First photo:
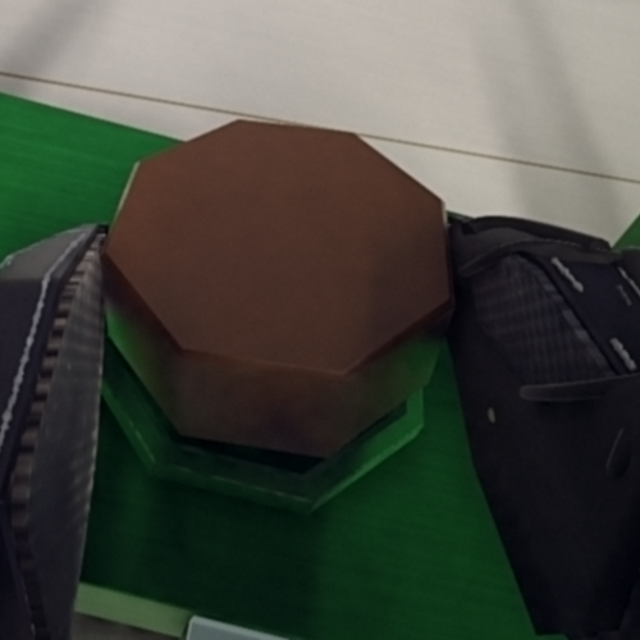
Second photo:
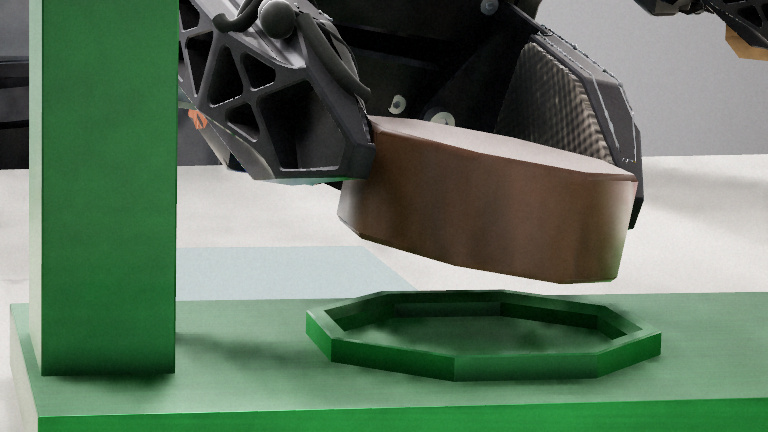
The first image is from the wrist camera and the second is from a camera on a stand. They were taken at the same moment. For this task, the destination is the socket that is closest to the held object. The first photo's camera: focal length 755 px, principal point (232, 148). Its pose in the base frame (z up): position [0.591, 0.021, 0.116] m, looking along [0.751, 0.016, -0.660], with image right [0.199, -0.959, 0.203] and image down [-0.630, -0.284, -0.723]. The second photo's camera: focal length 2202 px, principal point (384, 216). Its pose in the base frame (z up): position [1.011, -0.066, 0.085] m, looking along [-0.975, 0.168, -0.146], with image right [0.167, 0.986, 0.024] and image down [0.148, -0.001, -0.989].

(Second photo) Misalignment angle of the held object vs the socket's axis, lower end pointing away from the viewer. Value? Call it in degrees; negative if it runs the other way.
-2
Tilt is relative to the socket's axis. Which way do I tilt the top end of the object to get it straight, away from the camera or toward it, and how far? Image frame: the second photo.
Toward the camera, 2 degrees
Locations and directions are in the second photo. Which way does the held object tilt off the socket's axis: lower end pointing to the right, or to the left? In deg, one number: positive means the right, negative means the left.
-10
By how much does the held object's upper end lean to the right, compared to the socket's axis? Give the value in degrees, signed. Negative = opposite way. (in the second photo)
10
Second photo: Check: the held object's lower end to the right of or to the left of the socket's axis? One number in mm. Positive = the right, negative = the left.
-1.5
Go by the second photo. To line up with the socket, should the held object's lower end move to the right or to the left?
Right
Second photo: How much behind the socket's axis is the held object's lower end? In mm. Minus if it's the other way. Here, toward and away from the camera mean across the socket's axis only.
5.4
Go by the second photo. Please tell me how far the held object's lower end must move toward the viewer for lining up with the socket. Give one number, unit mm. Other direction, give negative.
5.4
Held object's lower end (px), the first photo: (272, 309)
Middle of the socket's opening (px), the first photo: (260, 319)
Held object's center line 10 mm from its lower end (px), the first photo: (276, 264)
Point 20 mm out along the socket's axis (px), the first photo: (292, 239)
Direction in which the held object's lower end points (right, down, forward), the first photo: [-0.03, 0.77, 0.64]
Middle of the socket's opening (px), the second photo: (481, 319)
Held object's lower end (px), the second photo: (474, 251)
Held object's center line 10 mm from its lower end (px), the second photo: (486, 192)
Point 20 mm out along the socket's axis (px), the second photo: (485, 198)
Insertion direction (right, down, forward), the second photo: [-0.02, 0.99, 0.15]
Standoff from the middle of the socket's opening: 10.4 mm
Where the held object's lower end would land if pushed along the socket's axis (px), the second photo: (472, 313)
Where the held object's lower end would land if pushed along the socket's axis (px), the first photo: (256, 348)
